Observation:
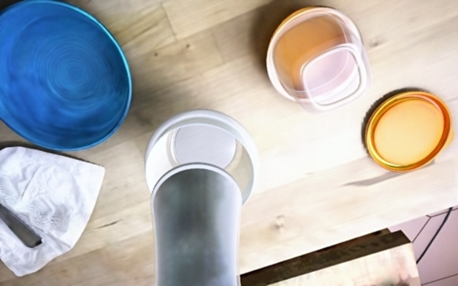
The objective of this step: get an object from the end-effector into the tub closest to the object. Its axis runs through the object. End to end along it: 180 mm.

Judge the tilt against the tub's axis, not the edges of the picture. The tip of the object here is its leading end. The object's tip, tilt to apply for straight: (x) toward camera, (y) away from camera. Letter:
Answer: y
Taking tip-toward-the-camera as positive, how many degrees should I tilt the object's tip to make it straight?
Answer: -2 degrees
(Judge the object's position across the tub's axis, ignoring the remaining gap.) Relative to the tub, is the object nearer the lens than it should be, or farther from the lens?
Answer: Farther
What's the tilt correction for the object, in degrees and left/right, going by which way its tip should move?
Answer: 5° right
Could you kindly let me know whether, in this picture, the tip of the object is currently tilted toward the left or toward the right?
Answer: The tip is tilted toward the left.
